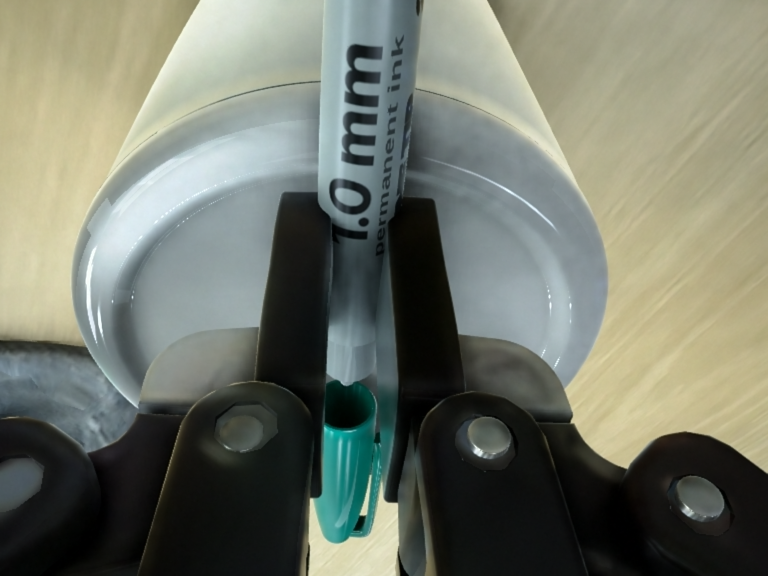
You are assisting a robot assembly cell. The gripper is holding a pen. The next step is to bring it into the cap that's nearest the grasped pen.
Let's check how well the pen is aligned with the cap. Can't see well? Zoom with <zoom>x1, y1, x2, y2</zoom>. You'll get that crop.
<zoom>240, 260, 460, 480</zoom>
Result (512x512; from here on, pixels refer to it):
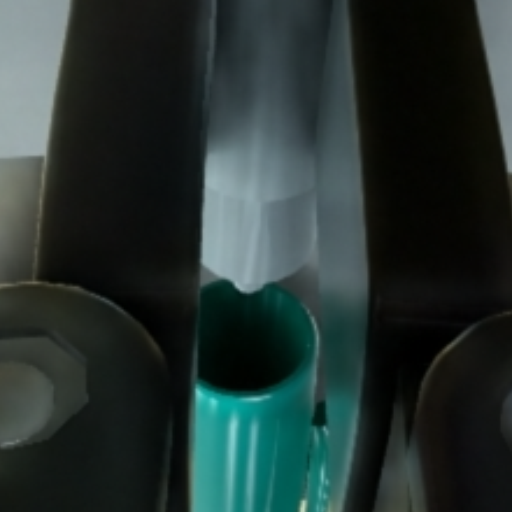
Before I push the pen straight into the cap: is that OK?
No. Tilt the pen's tail end 2° to the far side, pivoting on its leading end. Then push it straight in.
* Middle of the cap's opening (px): (242, 335)
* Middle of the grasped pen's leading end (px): (249, 285)
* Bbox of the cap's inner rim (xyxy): [175, 283, 308, 391]
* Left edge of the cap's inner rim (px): (174, 332)
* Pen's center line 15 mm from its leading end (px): (257, 159)
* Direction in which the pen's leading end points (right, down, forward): [-0.08, 0.69, 0.72]
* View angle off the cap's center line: 36°
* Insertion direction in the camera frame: [-0.07, 0.72, 0.69]
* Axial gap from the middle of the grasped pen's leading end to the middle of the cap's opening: 0.0069 m
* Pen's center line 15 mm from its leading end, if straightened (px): (256, 153)
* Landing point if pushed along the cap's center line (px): (246, 338)
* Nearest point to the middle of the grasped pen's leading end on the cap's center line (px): (245, 282)
